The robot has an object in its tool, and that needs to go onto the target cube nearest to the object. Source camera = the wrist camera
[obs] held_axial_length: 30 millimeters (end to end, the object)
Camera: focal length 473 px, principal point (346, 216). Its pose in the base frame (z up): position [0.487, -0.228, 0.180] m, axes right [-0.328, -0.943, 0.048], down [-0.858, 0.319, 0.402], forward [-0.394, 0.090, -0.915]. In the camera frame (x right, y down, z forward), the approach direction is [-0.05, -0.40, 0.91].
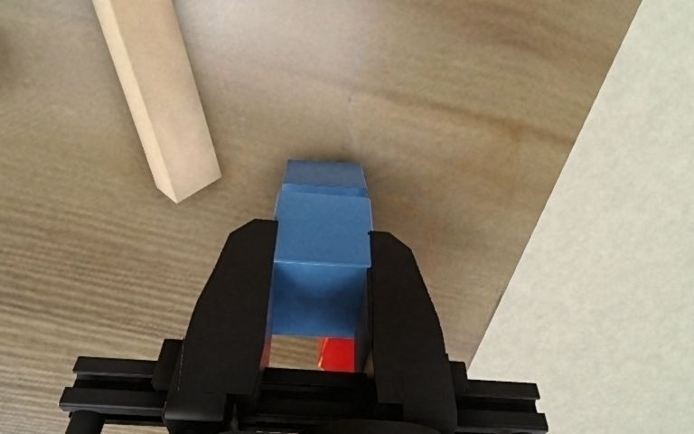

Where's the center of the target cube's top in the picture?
(322, 225)
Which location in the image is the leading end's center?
(321, 230)
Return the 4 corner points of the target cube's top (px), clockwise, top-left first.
(281, 183), (367, 188), (359, 265), (279, 261)
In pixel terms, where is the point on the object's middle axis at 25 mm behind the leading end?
(318, 289)
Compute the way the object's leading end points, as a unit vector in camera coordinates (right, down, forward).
[-0.01, -0.61, 0.79]
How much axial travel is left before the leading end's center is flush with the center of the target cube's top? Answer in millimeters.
18.3 mm
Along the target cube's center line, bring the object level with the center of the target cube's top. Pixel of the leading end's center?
(321, 207)
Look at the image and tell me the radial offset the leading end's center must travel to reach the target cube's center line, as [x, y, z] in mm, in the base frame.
[-6.5, 2.0, 0.0]
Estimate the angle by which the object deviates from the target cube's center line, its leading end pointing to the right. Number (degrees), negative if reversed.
2
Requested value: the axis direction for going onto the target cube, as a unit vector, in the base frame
[0.00, 0.00, -1.00]
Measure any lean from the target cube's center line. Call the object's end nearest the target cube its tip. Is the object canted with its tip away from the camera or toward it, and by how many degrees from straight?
Tip toward the camera, 14°
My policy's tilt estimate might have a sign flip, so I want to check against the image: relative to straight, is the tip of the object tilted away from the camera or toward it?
The tip is tilted toward the camera.
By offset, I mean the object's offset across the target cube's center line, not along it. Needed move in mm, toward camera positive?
-6.8 mm
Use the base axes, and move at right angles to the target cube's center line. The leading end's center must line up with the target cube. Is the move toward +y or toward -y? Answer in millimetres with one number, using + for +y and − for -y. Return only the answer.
2.0
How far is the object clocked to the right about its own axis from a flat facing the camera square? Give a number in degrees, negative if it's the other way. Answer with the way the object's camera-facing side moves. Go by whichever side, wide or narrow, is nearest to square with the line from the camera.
2
